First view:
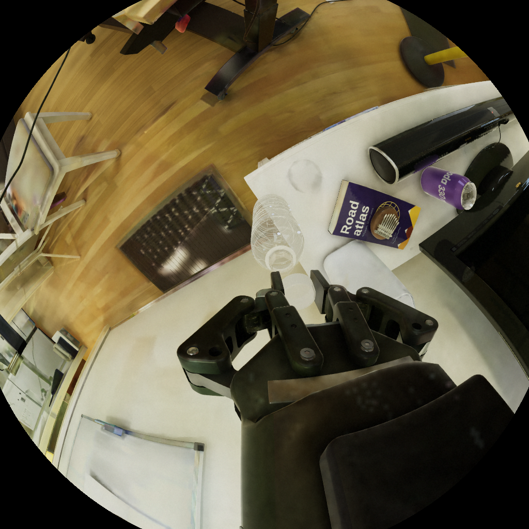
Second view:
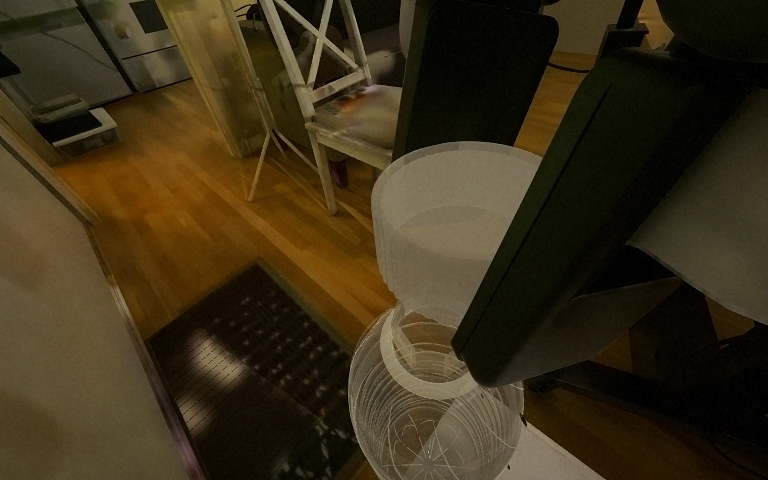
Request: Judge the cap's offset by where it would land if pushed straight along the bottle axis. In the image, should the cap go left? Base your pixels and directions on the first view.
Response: Yes
